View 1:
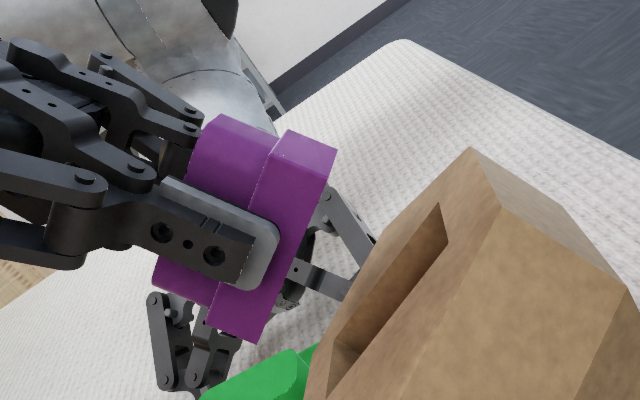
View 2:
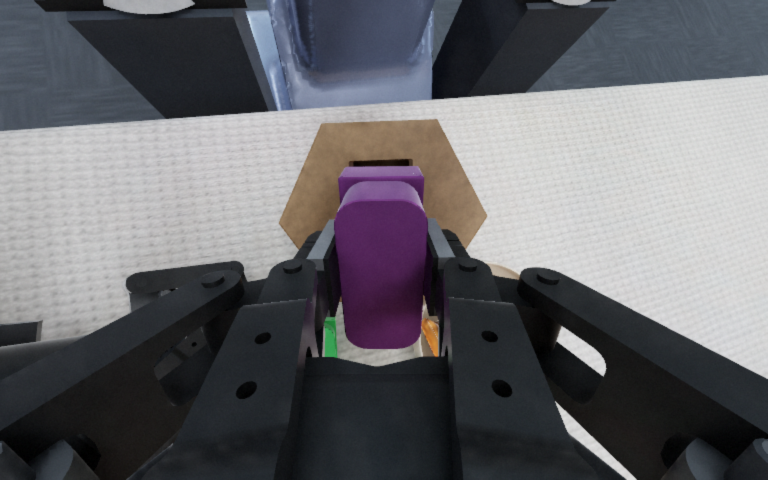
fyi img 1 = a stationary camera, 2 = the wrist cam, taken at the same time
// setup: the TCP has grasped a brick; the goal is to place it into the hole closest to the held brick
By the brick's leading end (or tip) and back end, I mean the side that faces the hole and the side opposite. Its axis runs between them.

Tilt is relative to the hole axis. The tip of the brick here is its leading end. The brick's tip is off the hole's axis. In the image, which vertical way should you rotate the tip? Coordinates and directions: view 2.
Down
